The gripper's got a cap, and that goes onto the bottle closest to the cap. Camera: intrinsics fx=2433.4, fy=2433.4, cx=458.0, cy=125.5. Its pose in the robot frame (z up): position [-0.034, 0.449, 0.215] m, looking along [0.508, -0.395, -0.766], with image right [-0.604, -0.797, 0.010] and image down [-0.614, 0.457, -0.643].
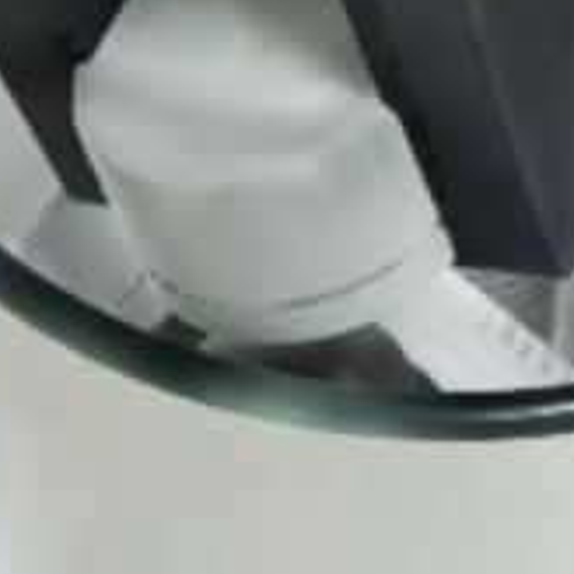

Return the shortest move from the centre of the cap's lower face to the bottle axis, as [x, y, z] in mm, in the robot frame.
[1.3, 1.3, 0.0]
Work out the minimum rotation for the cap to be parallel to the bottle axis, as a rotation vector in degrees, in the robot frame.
[8, -11, 0]
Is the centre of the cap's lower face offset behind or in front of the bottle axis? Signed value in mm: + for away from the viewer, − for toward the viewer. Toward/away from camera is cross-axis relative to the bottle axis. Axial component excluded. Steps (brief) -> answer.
Lower end at (312, 202), bottle at (297, 399)
Gap along the axis ≈ 21.3 mm
Pushed straight on, it lands at (324, 402)
Its miss has a component of 4.8 px toward the viewer
Scale that way ≈ 12.67 px/mm
Offset = 4.8 / 12.67 = 0.4 mm
Final answer: -0.4
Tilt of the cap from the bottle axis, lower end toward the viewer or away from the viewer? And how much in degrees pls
Toward, 5°
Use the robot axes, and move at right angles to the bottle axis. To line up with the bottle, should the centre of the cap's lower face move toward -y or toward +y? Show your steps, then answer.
Move to the right ≈ -1.8 mm, along [-0.53, -0.85, 0.00]
Move away from the viewer ≈ 0.4 mm, along [0.85, -0.53, 0.00]
y: -1.8 × -0.85 + 0.4 × -0.53 = 1.3 mm
Final answer: +y
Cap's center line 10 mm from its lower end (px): (266, 87)
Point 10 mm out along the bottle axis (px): (290, 310)
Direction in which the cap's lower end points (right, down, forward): [0.22, 0.67, 0.71]
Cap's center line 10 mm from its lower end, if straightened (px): (306, 92)
